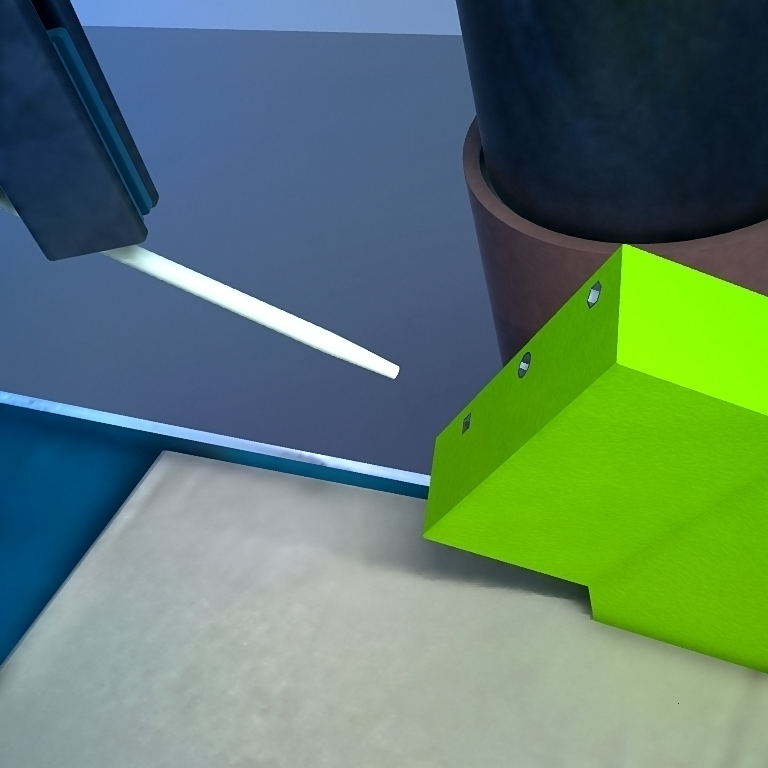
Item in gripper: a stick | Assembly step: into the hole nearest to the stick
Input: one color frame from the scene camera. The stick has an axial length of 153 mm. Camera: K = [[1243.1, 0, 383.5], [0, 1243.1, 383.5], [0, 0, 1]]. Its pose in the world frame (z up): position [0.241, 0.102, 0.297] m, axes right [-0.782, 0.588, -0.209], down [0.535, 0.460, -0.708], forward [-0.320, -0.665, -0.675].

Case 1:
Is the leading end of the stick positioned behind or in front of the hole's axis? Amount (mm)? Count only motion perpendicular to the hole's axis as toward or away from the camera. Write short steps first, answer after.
Leading end at [397, 373], hole at [524, 365]
Gap along the axis ≈ 27.7 mm
Pushed straight in, it lands at [505, 408]
Its miss has a component of 4.1 px away from the viewer
Scale that way ≈ 1.43 px/mm
Offset = 4.1 / 1.43 = 2.9 mm
Answer: 2.9 mm behind
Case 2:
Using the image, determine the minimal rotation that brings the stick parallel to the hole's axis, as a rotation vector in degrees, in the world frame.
[4, 6, 1]
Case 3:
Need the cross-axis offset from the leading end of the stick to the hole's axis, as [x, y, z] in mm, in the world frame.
[-7.7, -0.2, 8.5]
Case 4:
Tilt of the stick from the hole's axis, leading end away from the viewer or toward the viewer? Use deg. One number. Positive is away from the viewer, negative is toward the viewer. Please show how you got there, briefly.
If it were straight, the stick would be seen about 76° from end-on
It's seen about 72° from end-on
Its rear end leans 76 - 72 = 4° toward the viewer, so its leading end points away from the viewer
Answer: 4
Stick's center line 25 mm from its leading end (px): [301, 330]
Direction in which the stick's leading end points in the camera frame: [0.87, 0.38, 0.30]
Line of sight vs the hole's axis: 70°
